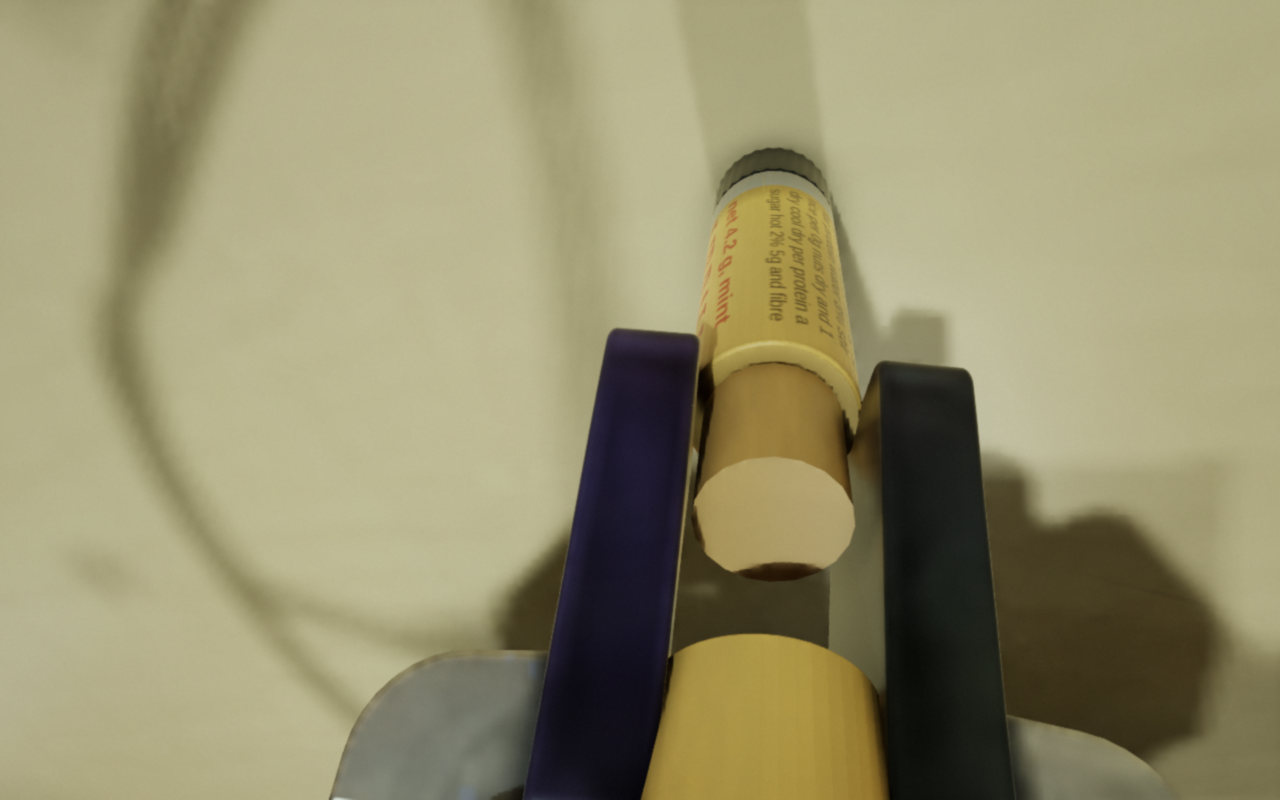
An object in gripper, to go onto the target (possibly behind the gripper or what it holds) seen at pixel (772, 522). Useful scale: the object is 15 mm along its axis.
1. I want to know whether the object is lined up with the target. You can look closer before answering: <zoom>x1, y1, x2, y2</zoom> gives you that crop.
<zoom>450, 310, 940, 800</zoom>
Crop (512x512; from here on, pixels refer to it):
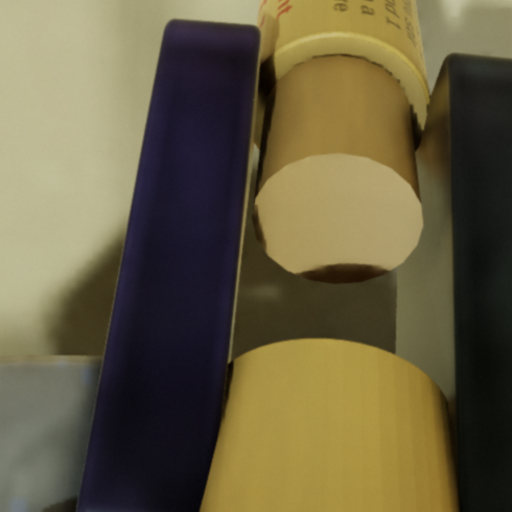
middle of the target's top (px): (336, 221)
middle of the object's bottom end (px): (325, 414)
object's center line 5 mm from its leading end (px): (324, 488)
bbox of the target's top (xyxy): [252, 154, 421, 282]
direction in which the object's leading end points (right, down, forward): [0.13, -0.58, 0.80]
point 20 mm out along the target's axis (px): (336, 477)
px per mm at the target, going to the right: 14.7
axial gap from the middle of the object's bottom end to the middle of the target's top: 11.0 mm
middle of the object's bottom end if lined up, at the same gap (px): (336, 342)

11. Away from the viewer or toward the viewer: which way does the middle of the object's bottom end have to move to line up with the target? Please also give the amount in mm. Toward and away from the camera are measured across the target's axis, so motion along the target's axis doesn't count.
toward, 6.5 mm

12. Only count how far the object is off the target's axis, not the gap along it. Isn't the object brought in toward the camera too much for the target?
No

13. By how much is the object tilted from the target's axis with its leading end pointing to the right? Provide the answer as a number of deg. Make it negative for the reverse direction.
0

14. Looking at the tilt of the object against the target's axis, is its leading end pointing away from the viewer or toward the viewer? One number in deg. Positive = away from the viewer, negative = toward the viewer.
-3
